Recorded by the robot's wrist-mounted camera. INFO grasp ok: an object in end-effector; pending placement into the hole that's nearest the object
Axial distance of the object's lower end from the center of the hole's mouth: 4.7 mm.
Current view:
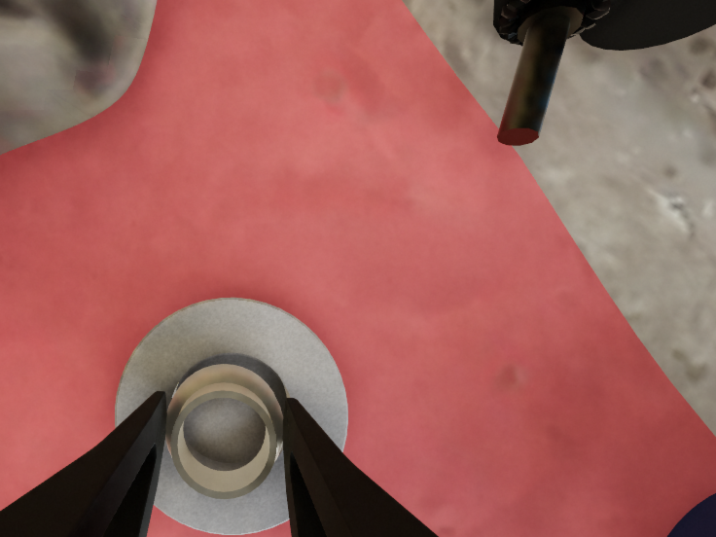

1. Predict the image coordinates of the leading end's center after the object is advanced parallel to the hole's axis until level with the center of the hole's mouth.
[224, 416]
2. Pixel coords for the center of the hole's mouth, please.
[231, 415]
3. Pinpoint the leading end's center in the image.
[224, 421]
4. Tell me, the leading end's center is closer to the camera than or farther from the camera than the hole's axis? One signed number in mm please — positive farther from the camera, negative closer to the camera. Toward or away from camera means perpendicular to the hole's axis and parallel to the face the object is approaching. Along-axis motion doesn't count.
0.5
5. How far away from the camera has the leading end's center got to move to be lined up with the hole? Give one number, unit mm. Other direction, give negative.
-0.5
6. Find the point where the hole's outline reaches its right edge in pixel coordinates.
[293, 414]
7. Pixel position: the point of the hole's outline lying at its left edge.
[169, 415]
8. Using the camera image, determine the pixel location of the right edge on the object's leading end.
[281, 421]
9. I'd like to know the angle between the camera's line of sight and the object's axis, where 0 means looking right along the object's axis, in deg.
20
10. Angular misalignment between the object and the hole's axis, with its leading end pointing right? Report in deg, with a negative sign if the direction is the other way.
1
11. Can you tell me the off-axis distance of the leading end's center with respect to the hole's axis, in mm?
2.3
